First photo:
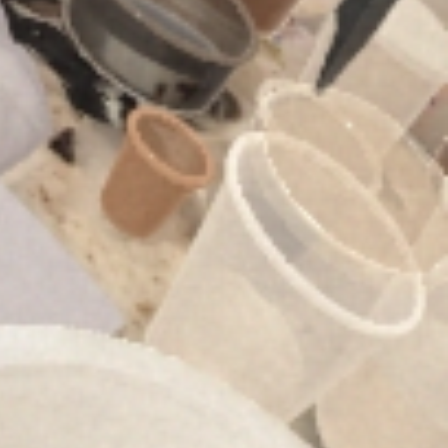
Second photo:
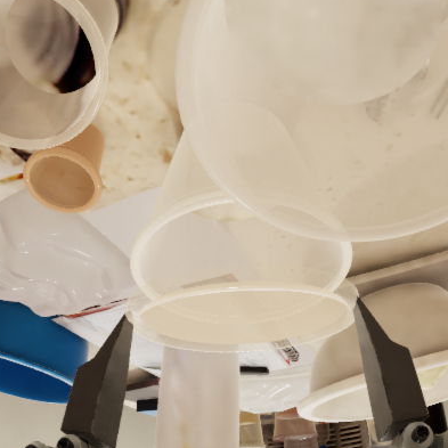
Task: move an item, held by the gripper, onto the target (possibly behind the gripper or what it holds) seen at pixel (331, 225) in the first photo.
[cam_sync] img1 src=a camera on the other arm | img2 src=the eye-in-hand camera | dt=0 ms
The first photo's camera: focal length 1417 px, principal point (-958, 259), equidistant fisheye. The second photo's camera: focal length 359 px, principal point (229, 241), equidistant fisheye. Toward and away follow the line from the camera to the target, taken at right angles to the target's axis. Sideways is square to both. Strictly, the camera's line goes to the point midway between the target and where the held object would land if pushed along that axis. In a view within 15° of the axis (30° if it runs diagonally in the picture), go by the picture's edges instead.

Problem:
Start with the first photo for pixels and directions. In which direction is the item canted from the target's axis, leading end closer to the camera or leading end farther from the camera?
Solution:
Farther

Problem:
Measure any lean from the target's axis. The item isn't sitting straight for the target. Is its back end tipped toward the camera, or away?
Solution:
Toward

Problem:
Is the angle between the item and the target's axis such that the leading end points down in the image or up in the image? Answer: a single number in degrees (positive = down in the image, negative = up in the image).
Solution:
4

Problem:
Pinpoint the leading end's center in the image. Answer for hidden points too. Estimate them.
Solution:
(355, 189)

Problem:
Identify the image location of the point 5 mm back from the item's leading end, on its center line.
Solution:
(360, 180)

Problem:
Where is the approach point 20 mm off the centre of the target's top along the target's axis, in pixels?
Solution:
(357, 190)

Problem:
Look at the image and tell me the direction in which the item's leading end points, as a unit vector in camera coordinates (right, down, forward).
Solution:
[0.16, 0.66, 0.73]

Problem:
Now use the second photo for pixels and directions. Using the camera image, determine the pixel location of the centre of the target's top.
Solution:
(242, 276)

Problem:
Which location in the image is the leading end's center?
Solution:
(243, 313)

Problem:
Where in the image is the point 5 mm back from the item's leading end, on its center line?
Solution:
(243, 324)

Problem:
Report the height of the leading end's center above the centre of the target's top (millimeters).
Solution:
20 mm

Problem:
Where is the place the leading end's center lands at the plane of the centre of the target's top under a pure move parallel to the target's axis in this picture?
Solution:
(241, 277)

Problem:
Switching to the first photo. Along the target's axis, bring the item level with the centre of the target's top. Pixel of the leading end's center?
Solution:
(329, 224)

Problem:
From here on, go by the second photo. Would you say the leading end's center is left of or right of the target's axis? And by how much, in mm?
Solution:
0 mm
